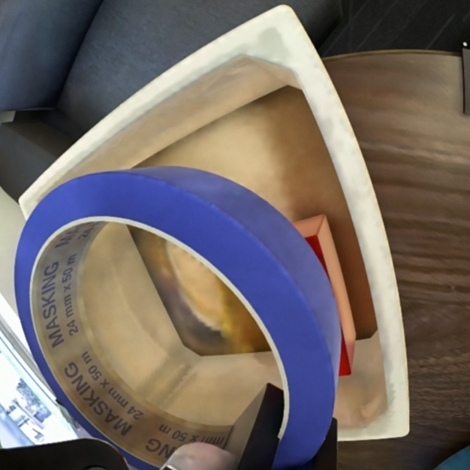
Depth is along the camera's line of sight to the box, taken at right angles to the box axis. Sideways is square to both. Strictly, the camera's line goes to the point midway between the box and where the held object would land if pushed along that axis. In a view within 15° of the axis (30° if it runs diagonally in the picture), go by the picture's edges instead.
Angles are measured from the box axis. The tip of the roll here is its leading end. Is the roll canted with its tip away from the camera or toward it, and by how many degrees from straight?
Tip away from the camera, 5°

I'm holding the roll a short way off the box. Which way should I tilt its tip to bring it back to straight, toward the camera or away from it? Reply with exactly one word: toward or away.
toward

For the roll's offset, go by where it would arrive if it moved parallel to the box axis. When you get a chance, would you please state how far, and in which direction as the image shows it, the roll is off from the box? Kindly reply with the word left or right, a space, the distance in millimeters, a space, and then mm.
right 5 mm
